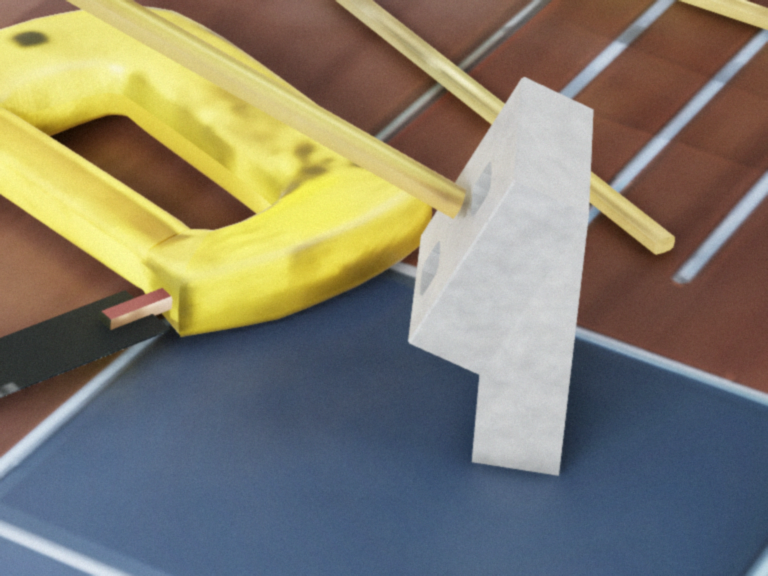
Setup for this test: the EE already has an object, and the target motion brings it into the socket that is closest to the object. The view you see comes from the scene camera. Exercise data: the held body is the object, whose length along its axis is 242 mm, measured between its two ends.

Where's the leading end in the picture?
[459, 204]

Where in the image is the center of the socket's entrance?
[481, 189]

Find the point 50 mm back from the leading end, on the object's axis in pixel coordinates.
[275, 100]

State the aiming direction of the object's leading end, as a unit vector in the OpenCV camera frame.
[0.87, 0.48, 0.13]

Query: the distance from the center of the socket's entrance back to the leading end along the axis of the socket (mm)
2.1 mm

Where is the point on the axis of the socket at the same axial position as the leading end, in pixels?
[473, 185]

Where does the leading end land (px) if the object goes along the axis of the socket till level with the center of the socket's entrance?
[467, 207]

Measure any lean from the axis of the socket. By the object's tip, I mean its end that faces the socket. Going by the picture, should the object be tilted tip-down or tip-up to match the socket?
tip-up

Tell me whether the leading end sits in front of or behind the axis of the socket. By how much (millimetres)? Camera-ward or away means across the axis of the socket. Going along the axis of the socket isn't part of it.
Behind, 5.0 mm

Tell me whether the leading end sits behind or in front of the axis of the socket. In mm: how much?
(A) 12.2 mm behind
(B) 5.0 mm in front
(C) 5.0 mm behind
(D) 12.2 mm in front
C

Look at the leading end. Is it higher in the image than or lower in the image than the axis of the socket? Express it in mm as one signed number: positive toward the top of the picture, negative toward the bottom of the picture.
-5.3

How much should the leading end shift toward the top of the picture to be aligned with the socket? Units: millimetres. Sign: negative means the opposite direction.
5.3

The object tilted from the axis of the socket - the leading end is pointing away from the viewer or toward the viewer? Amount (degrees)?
Toward, 4.5 degrees

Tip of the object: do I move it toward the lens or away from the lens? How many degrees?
Away from the lens, 4.5°
